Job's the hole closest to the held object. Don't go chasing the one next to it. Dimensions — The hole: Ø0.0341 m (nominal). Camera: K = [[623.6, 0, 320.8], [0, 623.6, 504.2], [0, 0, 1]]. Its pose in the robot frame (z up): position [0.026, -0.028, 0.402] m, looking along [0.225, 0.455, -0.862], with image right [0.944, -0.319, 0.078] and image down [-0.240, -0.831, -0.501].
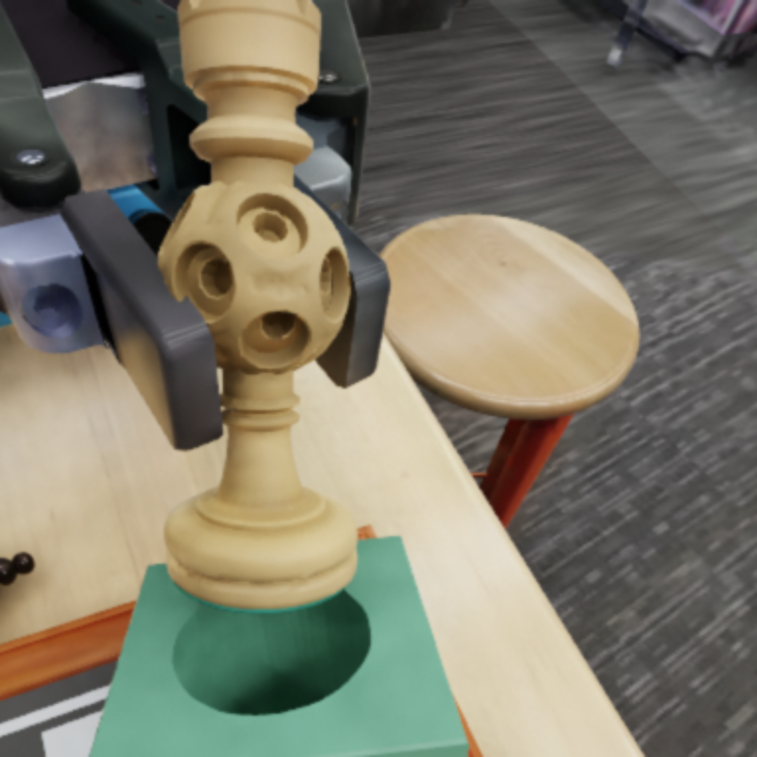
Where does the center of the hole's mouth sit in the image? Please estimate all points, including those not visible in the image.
(272, 636)
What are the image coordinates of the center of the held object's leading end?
(263, 568)
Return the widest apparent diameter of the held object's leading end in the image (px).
186
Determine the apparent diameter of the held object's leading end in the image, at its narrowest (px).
85
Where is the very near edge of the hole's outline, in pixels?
(285, 713)
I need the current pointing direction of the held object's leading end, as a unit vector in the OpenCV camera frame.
[-0.02, 0.93, 0.36]
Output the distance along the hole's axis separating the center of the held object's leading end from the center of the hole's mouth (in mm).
14
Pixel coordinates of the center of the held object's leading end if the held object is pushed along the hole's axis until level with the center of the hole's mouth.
(275, 633)
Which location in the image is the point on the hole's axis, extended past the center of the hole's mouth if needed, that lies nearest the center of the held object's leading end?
(260, 571)
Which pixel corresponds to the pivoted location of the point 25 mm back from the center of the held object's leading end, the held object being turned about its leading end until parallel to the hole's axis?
(238, 426)
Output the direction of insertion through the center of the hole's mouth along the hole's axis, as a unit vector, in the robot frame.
[0.00, -0.52, -0.85]
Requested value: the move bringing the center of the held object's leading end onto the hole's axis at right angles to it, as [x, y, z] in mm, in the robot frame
[-0.8, -0.4, 0.2]
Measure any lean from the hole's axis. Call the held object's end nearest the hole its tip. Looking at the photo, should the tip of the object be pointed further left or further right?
It should be pointed further right.
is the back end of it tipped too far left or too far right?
right
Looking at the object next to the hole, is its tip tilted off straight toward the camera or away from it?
Its tip is tilted off toward the camera.
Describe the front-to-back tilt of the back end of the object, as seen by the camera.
Leaning away from the camera
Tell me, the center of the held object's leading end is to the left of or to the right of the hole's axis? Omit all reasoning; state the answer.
Right
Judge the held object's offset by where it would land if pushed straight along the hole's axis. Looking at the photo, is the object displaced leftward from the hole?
No
